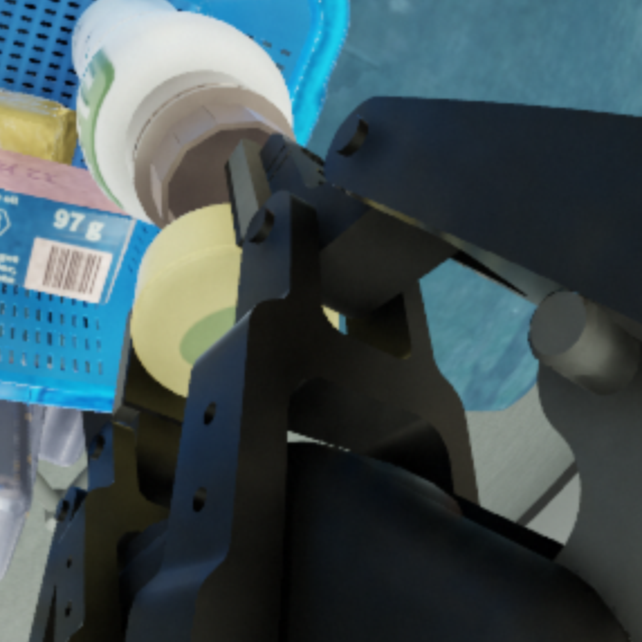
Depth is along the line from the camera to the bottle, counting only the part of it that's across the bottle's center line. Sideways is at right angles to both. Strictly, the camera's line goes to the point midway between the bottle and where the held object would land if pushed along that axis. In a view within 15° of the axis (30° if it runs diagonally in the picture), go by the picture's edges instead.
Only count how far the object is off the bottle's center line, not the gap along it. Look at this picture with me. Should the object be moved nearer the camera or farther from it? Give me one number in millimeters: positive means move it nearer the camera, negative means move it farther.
+12 mm
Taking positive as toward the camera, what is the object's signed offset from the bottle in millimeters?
-12 mm
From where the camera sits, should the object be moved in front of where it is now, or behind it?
in front
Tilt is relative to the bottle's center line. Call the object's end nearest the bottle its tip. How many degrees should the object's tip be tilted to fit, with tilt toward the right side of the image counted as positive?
-12.2°
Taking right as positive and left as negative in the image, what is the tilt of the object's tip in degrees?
12.2°
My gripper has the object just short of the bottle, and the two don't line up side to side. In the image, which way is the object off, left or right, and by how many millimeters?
Left, 11 mm
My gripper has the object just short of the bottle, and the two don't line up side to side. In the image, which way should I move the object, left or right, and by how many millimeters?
Right, 11 mm
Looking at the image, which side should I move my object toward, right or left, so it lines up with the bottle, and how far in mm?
Right, 11 mm
